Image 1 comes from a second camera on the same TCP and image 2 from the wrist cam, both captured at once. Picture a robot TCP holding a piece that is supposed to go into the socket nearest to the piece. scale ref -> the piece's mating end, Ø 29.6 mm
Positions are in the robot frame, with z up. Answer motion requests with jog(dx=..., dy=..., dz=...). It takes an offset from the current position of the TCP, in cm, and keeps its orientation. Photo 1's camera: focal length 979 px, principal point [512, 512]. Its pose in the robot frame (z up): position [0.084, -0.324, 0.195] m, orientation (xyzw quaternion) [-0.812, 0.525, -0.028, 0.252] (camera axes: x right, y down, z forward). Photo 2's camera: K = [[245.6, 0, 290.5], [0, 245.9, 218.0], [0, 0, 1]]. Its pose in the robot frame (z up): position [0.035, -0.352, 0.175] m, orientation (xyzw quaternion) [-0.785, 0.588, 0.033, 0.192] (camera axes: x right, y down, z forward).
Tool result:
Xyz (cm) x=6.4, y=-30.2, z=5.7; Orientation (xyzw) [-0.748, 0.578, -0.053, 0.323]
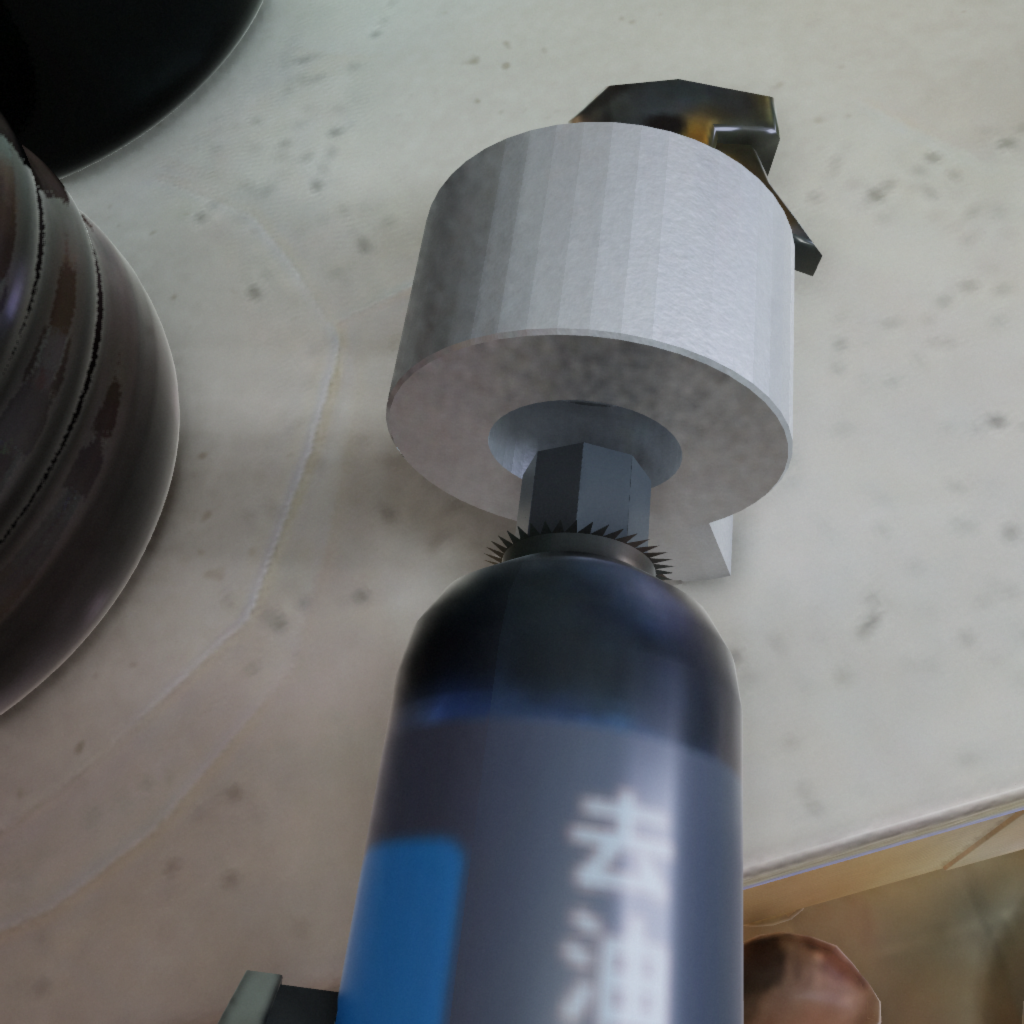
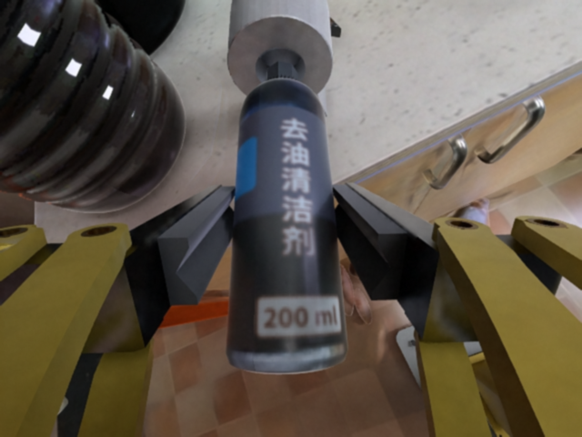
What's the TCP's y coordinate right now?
-30.2
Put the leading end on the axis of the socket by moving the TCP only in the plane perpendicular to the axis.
jog(dx=0.0, dy=0.1, dz=0.0)
